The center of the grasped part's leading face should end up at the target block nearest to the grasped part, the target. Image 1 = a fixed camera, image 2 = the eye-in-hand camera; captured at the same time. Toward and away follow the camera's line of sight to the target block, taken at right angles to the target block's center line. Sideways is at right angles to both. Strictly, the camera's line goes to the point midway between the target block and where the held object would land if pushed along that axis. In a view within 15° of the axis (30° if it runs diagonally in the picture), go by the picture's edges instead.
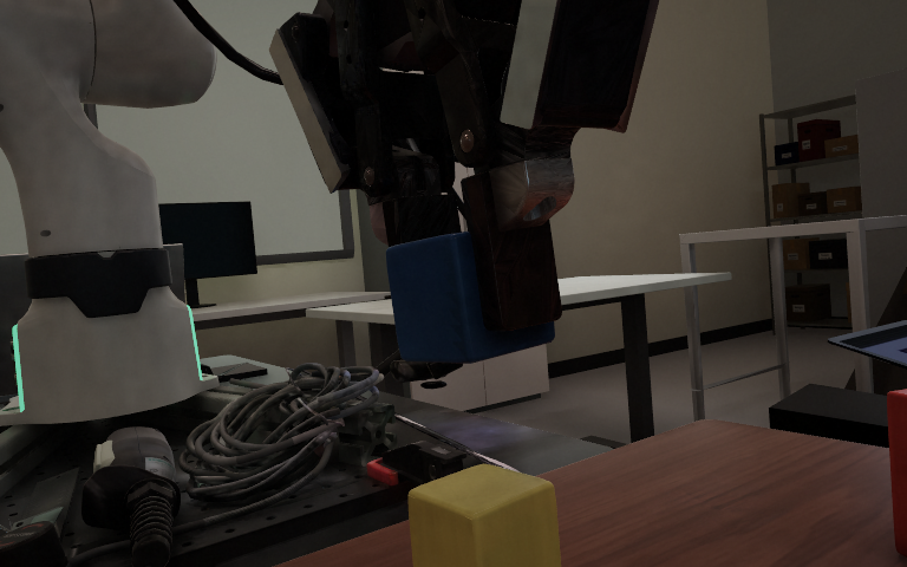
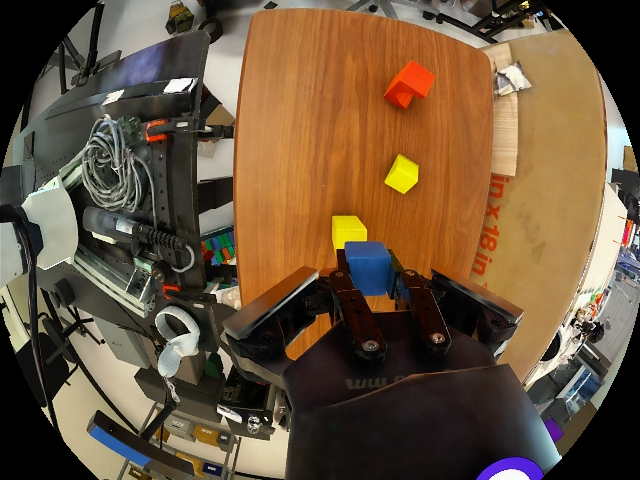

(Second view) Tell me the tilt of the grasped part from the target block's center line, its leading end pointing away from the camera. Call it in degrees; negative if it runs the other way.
-1

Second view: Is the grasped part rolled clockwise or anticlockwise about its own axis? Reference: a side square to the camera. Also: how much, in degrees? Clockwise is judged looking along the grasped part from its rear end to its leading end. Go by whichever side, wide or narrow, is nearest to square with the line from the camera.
Clockwise, 20°

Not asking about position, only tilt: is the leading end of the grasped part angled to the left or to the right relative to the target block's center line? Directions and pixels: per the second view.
Right

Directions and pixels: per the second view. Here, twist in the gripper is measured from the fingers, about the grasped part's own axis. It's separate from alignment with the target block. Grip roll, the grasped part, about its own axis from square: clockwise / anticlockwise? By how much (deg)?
Clockwise, 1°

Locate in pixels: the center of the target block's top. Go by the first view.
(479, 484)

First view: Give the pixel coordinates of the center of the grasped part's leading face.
(477, 351)

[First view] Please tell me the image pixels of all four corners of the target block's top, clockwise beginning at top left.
(403, 488), (483, 460), (557, 480), (475, 514)

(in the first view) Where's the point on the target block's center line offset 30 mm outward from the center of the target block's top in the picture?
(470, 373)

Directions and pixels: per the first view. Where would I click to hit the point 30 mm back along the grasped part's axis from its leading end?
(461, 238)

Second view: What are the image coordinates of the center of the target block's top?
(351, 244)

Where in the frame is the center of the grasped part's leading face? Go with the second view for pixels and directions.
(361, 258)

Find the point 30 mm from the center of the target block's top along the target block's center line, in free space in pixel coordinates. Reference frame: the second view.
(356, 256)

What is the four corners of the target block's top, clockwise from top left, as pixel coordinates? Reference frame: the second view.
(336, 229), (367, 229), (365, 258), (335, 258)

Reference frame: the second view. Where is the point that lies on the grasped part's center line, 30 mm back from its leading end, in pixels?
(367, 277)

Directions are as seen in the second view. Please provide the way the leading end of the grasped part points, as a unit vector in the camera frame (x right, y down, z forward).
[0.04, -0.35, 0.94]

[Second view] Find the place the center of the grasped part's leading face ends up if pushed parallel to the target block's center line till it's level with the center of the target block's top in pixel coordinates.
(354, 243)

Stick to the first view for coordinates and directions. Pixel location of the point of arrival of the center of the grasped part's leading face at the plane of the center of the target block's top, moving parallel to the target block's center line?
(488, 486)
